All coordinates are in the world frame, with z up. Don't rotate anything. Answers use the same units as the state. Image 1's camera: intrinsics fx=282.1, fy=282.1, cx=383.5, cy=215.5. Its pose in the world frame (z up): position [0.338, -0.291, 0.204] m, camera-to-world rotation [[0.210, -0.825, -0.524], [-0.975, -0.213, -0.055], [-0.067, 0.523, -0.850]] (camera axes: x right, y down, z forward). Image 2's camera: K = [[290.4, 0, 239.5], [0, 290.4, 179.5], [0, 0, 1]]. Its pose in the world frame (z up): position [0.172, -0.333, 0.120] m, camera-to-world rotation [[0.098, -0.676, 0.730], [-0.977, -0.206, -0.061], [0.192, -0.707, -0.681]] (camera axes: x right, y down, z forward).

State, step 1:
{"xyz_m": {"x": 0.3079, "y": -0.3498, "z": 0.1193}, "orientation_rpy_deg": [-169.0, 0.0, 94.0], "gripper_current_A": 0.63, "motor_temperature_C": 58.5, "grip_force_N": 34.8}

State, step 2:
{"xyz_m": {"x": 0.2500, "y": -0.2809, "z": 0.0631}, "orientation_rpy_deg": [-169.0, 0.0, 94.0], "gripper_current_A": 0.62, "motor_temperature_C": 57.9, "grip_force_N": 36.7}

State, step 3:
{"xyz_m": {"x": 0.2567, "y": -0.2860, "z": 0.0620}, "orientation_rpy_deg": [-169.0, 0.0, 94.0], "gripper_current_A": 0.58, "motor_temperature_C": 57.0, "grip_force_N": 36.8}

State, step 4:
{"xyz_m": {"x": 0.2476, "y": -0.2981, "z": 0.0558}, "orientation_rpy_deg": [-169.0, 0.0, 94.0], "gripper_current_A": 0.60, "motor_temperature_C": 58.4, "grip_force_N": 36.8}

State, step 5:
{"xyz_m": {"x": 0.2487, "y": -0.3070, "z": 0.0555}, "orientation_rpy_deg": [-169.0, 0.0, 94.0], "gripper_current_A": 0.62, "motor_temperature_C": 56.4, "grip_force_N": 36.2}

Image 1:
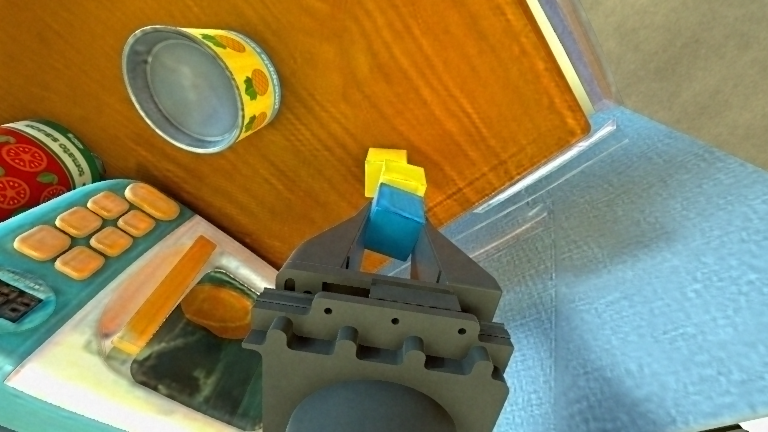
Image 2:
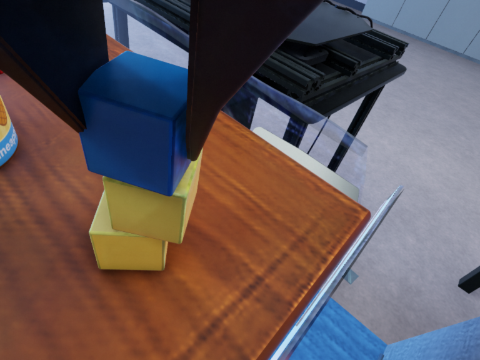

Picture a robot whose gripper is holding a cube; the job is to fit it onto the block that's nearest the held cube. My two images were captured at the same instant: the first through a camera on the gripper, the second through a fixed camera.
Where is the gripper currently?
{"x": 0.2487, "y": -0.3070, "z": 0.0555}
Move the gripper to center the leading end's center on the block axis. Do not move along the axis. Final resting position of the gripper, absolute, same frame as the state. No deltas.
{"x": 0.2520, "y": -0.3088, "z": 0.0555}
